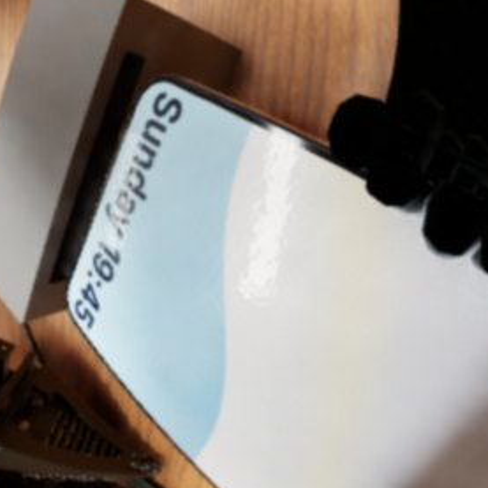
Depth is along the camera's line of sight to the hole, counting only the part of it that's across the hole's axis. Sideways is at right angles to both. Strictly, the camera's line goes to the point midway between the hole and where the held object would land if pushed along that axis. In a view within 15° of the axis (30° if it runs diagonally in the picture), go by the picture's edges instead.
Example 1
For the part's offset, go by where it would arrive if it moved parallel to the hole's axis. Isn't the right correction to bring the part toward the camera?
No
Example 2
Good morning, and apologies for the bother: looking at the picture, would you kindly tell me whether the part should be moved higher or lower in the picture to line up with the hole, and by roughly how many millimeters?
Higher, by 1.6 mm
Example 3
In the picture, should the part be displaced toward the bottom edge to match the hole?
No
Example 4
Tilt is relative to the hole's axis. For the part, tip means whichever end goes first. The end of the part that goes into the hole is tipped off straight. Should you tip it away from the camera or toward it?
toward
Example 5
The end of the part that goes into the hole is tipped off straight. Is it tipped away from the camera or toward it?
away
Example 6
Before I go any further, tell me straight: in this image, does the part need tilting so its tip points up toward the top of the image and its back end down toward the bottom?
No
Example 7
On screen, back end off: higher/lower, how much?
Lower, 5°
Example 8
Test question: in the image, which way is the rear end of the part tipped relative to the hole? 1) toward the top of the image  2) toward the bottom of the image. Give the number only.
2
